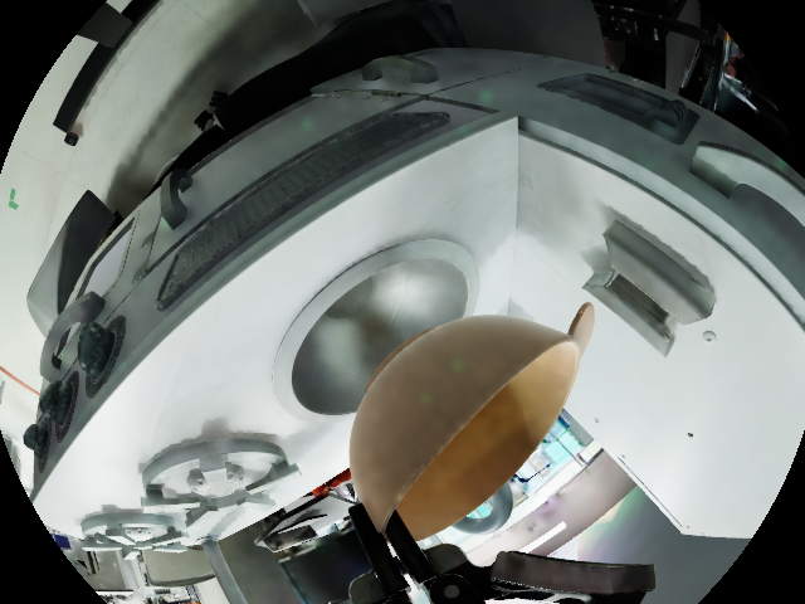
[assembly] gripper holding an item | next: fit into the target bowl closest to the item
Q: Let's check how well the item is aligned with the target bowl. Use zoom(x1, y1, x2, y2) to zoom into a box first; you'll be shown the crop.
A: zoom(70, 100, 550, 580)
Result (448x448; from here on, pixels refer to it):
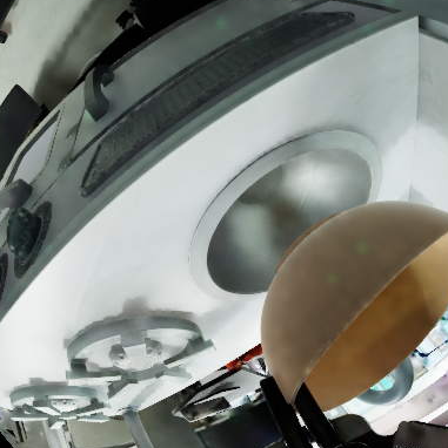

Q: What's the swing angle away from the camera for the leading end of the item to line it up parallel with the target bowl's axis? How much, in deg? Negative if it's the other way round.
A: -14

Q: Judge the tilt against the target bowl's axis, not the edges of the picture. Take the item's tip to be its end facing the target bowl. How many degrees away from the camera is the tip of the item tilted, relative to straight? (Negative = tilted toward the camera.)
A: 14°

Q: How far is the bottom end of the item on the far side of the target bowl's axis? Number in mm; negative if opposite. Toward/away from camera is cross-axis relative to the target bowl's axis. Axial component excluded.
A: -27.4

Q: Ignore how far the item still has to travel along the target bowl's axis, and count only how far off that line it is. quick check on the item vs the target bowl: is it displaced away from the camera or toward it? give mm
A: toward the camera, 27.4 mm

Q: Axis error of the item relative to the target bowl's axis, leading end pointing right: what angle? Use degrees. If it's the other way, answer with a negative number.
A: -5

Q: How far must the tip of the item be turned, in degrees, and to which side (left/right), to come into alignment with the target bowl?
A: 5 degrees, right

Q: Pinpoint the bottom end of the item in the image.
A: [327, 268]

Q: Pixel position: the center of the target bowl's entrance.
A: [299, 233]

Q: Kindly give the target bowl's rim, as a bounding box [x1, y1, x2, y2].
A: [207, 148, 371, 293]

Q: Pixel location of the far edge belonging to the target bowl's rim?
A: [322, 262]

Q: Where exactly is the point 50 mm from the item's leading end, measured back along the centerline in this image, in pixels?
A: [390, 326]

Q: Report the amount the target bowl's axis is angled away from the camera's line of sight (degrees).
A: 60 deg

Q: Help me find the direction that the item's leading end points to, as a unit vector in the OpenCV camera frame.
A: [-0.55, -0.39, 0.74]

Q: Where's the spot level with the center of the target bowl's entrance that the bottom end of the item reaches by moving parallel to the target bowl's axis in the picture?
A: [286, 217]
